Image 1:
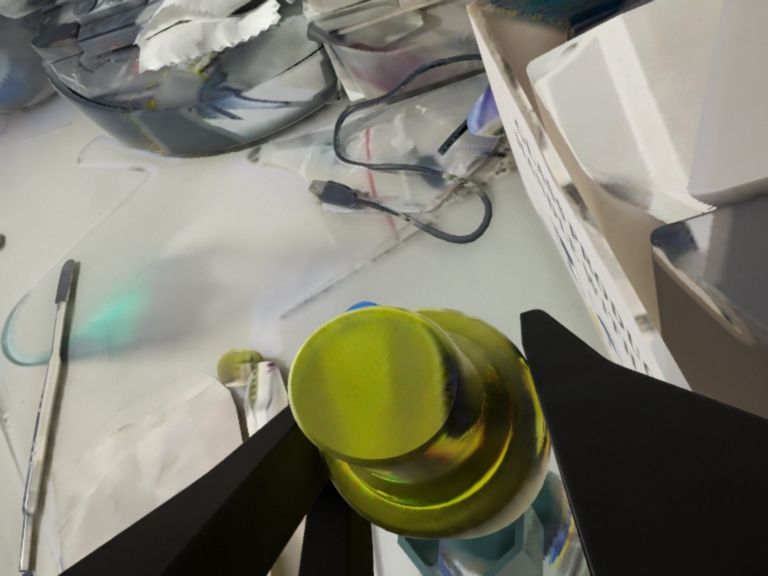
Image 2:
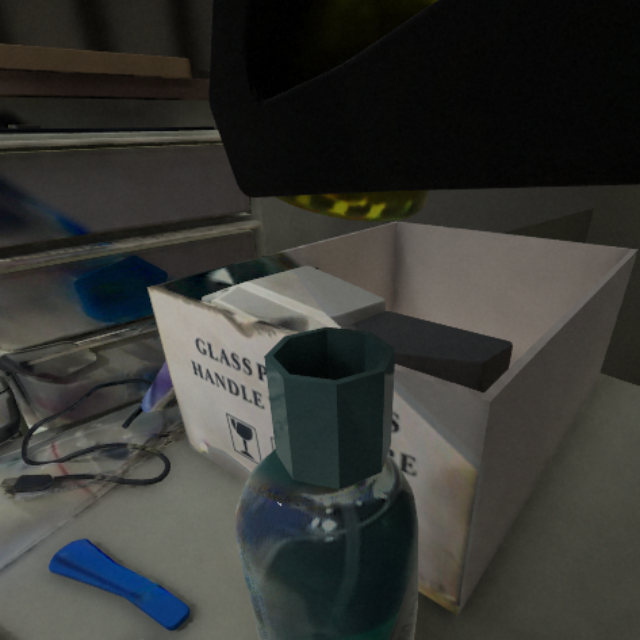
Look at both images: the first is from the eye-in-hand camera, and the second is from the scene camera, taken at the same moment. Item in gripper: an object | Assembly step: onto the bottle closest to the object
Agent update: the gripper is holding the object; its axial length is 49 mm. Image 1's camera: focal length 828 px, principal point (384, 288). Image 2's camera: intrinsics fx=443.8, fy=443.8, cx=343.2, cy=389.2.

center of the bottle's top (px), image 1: (460, 519)
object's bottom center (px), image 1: (454, 438)
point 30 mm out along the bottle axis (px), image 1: (412, 464)
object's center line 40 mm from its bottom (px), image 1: (393, 399)
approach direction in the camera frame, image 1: [0.31, 0.49, 0.81]
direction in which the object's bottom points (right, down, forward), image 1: [0.24, 0.27, 0.93]
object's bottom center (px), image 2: (337, 189)
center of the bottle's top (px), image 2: (331, 352)
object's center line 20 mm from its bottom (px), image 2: (362, 36)
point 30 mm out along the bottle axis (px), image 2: (324, 167)
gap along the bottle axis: 26 mm
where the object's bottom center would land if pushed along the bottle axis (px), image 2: (341, 336)
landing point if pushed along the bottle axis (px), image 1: (490, 490)
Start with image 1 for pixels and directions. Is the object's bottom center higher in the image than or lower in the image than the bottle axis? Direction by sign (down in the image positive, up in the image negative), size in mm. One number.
-5
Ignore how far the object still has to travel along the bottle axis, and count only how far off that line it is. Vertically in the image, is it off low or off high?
High
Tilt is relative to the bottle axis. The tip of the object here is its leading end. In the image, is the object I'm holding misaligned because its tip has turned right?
No
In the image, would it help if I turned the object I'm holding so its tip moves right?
Yes
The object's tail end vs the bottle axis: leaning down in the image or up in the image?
down
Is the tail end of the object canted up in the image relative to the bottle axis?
no
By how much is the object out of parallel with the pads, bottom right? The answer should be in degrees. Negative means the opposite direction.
-1.0
